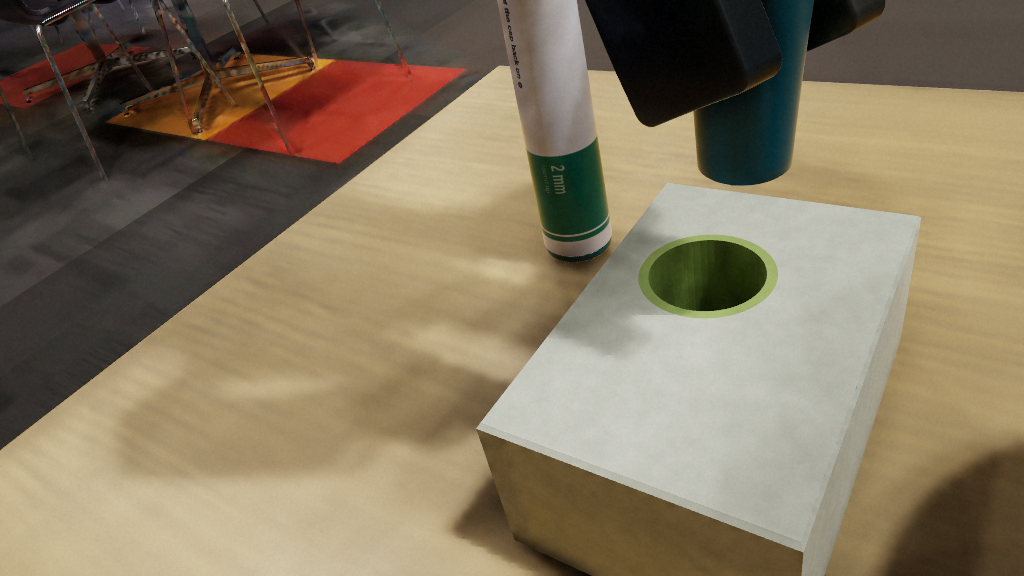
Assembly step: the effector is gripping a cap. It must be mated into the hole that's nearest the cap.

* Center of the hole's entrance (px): [706, 273]
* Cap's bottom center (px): [743, 163]
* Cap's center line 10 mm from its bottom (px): [745, 103]
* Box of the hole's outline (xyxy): [648, 240, 766, 311]
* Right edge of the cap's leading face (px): [792, 160]
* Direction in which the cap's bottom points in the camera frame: [0.18, 0.77, 0.61]
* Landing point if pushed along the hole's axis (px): [744, 290]
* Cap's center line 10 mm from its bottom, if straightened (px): [743, 103]
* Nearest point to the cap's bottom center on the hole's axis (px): [700, 150]
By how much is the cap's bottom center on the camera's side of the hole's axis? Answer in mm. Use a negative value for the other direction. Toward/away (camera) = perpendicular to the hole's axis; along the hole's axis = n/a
5
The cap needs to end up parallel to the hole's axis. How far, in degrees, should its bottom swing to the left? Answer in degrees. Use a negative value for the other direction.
-1
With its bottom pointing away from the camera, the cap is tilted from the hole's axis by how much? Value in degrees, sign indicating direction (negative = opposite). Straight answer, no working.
0
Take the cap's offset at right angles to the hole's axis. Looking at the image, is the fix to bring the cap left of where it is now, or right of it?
The fix is to bring it left.
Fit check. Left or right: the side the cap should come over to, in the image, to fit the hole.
Left
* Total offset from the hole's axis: 8 mm
